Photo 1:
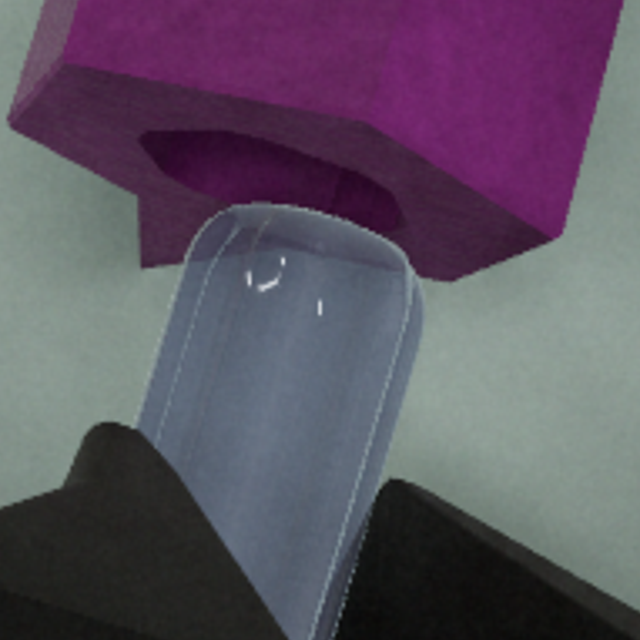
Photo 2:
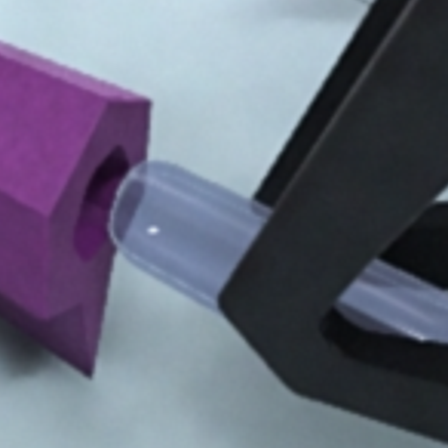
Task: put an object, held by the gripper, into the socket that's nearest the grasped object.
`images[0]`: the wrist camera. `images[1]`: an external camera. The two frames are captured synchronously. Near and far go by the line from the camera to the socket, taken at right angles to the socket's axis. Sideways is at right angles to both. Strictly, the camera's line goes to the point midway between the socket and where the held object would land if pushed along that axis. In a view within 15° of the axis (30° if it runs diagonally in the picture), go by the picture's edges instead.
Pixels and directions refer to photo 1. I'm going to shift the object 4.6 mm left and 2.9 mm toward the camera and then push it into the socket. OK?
Yes. It's already straight, so go ahead.
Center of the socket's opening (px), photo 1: [273, 182]
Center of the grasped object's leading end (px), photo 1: [325, 223]
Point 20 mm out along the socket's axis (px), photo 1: [198, 439]
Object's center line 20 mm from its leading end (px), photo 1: [250, 477]
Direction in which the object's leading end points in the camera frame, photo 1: [0.28, -0.94, 0.18]
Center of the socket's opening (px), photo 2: [102, 203]
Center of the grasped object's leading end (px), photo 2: [122, 198]
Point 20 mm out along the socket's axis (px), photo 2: [228, 267]
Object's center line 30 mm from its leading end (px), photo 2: [320, 300]
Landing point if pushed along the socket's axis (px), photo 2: [115, 195]
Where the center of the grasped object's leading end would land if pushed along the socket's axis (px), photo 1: [330, 209]
